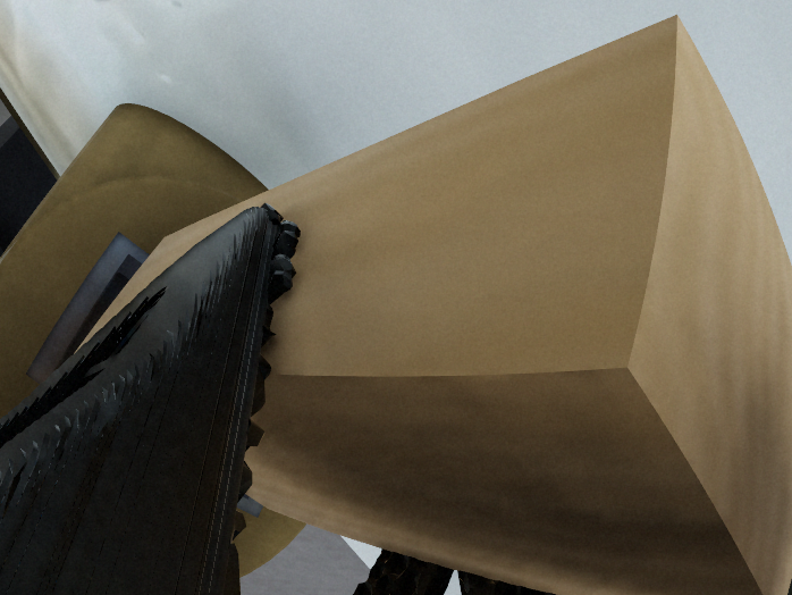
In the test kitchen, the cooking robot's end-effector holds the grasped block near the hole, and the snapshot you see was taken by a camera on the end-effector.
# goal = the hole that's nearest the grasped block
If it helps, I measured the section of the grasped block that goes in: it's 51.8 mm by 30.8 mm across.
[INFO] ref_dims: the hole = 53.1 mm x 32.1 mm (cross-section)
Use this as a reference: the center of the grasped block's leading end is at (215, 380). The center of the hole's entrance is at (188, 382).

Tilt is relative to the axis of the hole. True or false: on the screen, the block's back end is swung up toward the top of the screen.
False
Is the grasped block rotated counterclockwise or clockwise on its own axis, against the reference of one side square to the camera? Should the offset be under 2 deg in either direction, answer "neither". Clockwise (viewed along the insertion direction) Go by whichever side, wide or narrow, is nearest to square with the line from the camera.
clockwise
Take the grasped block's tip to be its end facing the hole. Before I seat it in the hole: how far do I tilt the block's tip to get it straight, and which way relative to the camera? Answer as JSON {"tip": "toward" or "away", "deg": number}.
{"tip": "toward", "deg": 4}
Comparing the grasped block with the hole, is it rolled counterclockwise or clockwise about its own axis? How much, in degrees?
4 deg clockwise
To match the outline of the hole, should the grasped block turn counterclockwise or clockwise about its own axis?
counterclockwise
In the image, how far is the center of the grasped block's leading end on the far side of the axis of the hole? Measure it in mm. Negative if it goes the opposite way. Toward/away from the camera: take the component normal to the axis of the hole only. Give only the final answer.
-1.8
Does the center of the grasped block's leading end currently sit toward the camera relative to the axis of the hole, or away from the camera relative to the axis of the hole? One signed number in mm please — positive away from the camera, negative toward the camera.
-1.8
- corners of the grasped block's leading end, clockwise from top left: (163, 236), (337, 390), (266, 509), (66, 360)
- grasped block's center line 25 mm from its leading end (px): (285, 384)
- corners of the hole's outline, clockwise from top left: (128, 251), (301, 382), (248, 501), (49, 376)
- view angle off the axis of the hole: 28 deg
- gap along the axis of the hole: 14.6 mm
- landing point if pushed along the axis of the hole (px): (181, 383)
